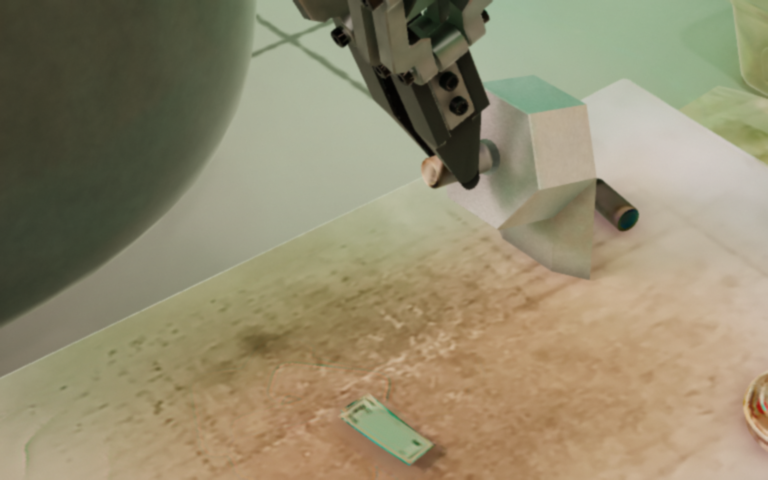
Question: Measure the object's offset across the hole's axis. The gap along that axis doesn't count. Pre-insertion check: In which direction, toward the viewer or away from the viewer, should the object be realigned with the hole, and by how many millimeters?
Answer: Away from the viewer, 4.9 mm

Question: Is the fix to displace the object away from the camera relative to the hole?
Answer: Yes

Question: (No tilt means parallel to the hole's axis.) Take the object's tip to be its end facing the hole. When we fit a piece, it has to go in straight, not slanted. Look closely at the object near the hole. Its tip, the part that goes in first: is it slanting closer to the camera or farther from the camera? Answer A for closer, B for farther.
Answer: A

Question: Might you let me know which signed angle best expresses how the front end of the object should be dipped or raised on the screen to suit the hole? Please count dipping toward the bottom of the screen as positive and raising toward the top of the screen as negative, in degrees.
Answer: +6°
